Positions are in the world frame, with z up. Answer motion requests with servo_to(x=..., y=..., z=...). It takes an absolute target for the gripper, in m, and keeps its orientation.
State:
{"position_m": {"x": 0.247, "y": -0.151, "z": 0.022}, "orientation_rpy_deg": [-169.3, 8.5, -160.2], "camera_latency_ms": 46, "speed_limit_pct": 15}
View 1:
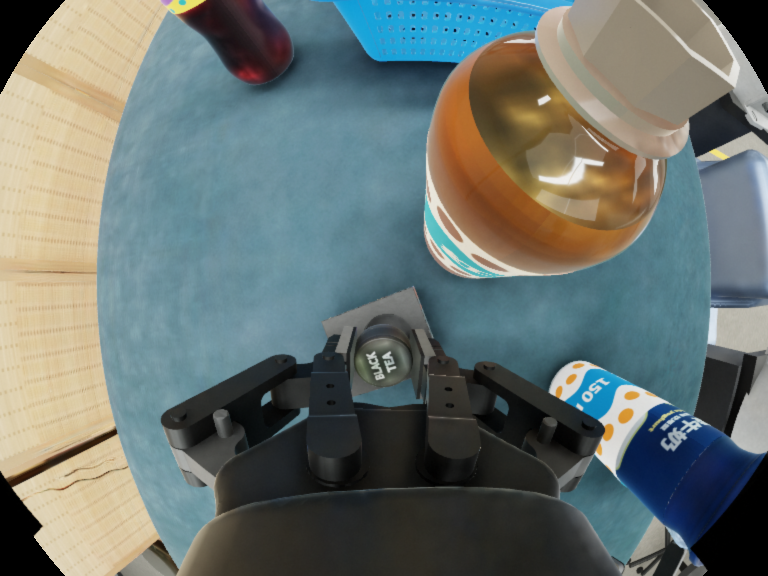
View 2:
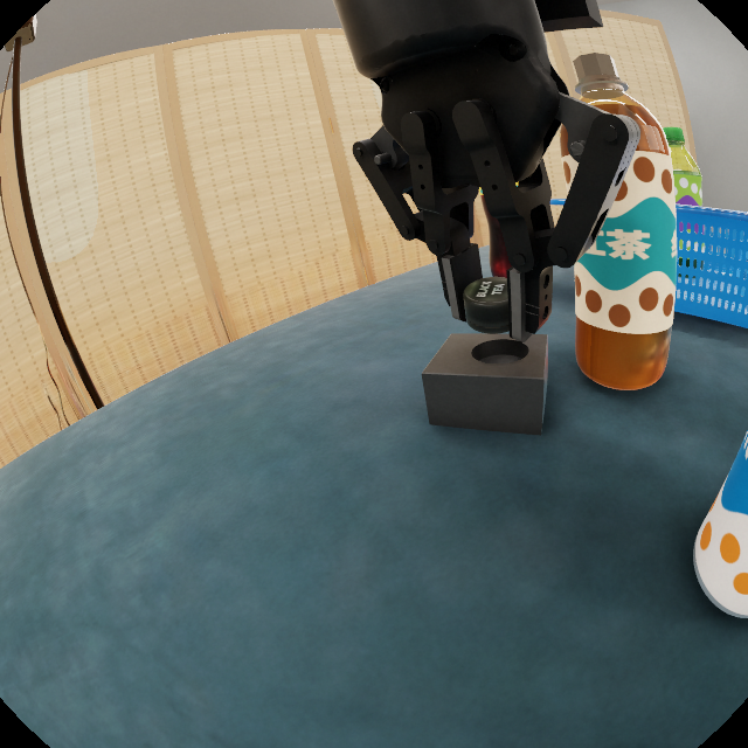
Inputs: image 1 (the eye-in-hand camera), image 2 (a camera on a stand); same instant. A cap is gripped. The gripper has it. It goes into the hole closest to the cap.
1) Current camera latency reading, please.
46 ms
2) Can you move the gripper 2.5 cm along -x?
servo_to(x=0.222, y=-0.151, z=0.022)
